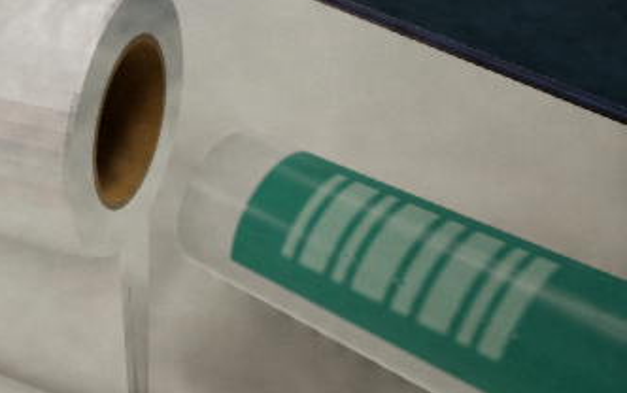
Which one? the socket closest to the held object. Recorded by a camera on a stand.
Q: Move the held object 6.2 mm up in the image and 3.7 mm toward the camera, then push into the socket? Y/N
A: No. Swing the held object's rear end 11° up in the image and 14° away from the camera, pivoting on its leading end. Then make that move, and guide it straight in.
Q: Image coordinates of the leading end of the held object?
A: x=221, y=195
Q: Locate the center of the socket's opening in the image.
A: x=131, y=122
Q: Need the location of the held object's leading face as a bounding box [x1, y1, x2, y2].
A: [174, 127, 265, 260]
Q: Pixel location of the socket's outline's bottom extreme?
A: x=114, y=202
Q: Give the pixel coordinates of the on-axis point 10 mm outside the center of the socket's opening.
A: x=214, y=138
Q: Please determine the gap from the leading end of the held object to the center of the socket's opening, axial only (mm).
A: 11.2 mm
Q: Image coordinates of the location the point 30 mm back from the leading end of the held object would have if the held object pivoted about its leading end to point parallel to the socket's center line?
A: x=519, y=264
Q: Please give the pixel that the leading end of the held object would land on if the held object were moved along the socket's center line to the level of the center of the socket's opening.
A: x=131, y=174
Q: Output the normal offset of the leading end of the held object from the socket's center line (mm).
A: 7.3 mm
